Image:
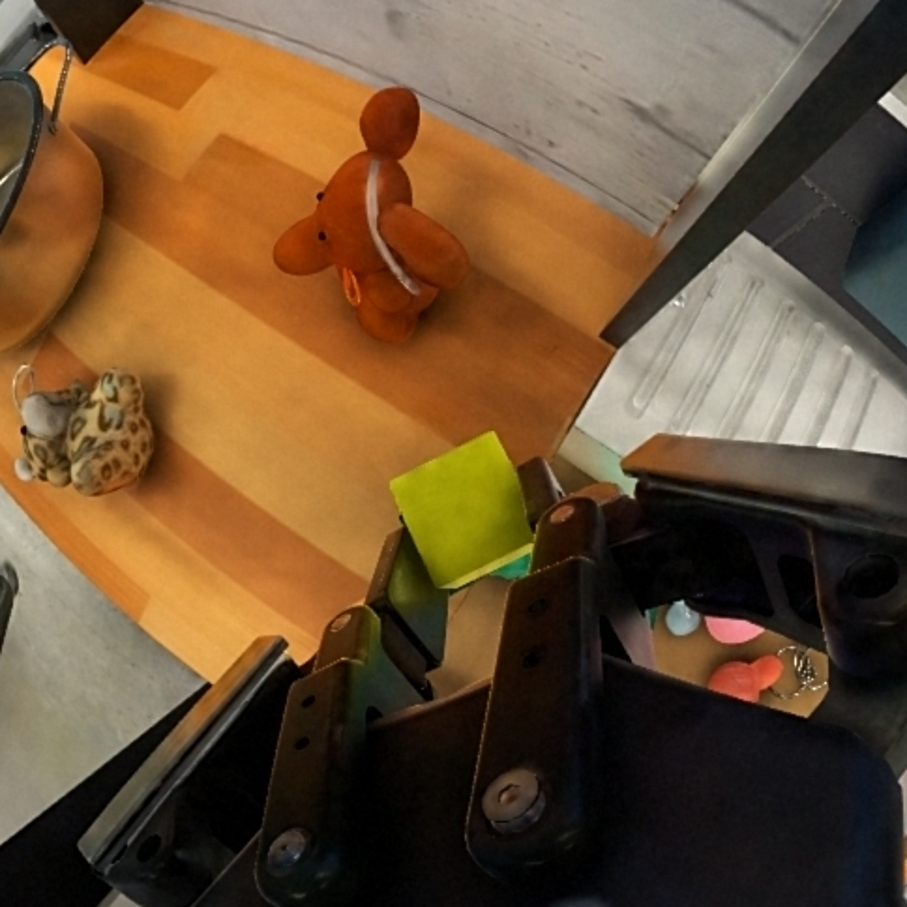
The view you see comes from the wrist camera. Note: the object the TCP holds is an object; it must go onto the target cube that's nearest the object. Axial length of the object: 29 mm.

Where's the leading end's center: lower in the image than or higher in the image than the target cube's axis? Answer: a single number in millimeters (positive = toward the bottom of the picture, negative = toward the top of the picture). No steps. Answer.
-4.2

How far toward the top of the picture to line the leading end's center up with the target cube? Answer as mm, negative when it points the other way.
-4.2

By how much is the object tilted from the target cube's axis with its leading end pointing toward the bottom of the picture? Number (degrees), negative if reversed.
12

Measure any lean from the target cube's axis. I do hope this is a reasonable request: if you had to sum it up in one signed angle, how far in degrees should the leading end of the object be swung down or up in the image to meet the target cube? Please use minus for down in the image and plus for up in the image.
+12°

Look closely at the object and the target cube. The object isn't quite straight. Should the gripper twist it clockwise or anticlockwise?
anticlockwise

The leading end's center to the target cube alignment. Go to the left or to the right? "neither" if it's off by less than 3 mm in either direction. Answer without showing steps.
left

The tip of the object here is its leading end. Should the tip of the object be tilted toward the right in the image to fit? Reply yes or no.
no

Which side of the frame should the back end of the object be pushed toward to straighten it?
Right
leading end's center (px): [478, 522]
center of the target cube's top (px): [463, 534]
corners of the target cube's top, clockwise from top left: [397, 516], [480, 468], [529, 551], [446, 599]
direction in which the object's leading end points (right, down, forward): [0.08, 0.29, 0.95]
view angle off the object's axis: 9°

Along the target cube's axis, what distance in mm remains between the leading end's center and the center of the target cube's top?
Hard to tell from nearly end-on: roughly 0 to 14 mm. A side view would help.
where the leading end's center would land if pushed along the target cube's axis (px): [478, 520]
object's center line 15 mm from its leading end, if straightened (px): [479, 527]
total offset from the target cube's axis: 6.2 mm
